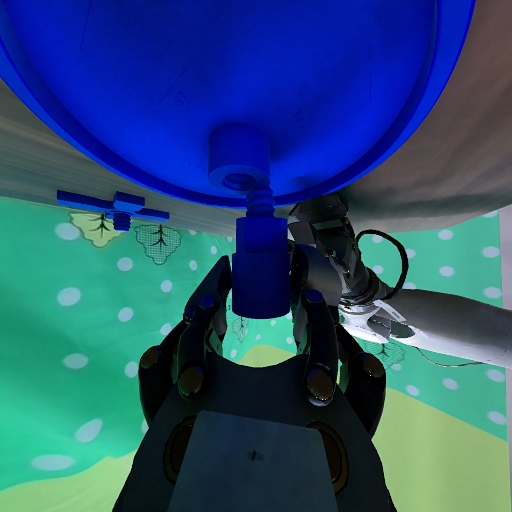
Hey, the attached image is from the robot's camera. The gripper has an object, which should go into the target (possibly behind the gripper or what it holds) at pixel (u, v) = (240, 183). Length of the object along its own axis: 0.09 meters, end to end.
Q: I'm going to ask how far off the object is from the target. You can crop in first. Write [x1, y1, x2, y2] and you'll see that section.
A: [190, 150, 370, 330]
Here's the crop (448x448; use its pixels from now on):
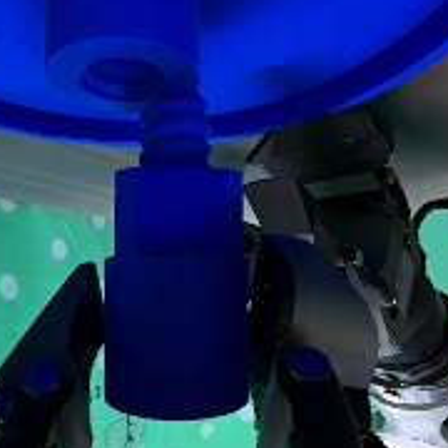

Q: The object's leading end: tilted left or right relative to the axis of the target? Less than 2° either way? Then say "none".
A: none

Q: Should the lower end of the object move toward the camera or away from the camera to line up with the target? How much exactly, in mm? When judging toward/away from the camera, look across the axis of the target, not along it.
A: toward, 7.1 mm
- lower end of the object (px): (174, 97)
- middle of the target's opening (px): (124, 83)
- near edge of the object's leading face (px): (176, 83)
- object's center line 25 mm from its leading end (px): (174, 178)
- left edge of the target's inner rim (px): (78, 82)
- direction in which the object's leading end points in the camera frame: [0.00, -1.00, 0.02]
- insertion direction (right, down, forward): [0.00, -1.00, 0.03]
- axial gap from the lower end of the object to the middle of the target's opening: 0.7 mm
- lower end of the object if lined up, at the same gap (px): (124, 85)
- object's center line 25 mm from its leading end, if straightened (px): (174, 178)
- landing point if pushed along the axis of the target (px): (174, 95)
